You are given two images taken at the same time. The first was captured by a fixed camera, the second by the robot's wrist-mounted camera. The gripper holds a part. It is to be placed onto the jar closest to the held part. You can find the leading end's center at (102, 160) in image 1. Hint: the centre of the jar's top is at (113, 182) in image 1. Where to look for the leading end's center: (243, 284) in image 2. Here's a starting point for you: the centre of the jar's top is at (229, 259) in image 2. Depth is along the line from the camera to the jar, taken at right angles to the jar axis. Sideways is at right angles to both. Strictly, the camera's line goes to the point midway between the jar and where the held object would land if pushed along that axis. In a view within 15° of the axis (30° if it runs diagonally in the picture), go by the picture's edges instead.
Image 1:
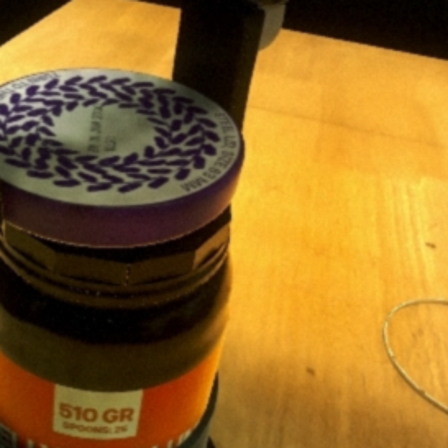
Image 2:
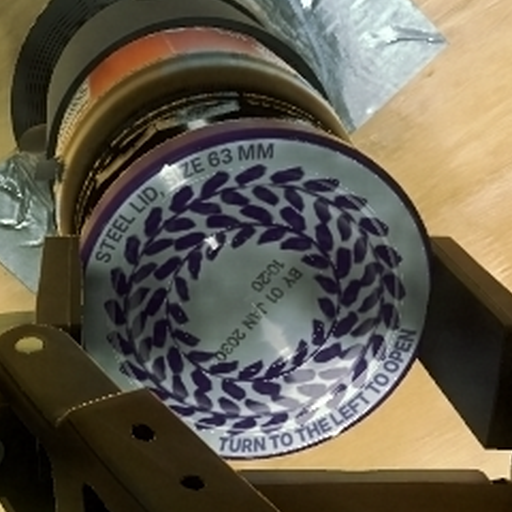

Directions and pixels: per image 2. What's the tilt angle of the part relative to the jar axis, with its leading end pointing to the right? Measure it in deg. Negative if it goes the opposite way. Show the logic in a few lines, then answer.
Leading end at (243, 284)
10 mm back along its center line: (254, 308)
If it were straight, that would be at (253, 308)
The difference has a component of 1.3 px to the right
At about 5.61 px/mm, that's 1.3 / 5.61 = 0.2 mm
Its tail end leans asin(0.2 / 10) = 1° that way, so its leading end points to the left
Answer: -1
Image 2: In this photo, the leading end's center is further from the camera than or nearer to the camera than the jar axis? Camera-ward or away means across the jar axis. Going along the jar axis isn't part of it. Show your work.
Image 2: leading end at (243, 284), jar at (229, 259)
Image 1: leading end at (102, 160), jar at (113, 182)
Let g be the gap along the axis, d the offset away from image 2's camera, and s the offset to the right in image 2
s ≈ 0.4 mm
In image 2 it looks 5.5 mm out along the axis: 0.43 g + 0.9 d = 5.5
In image 1 it looks 5.1 mm out along the axis: 0.83 g + 0.25 d - 0.49 s = 5.1
Solving: g = 5.3 mm, d = 3.6 mm
Answer: further
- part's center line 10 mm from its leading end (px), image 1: (104, 124)
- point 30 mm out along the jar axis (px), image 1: (125, 69)
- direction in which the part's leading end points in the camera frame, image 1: [-0.07, 0.81, 0.58]
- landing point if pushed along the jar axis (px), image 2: (238, 273)
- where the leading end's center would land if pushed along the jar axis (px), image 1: (100, 178)
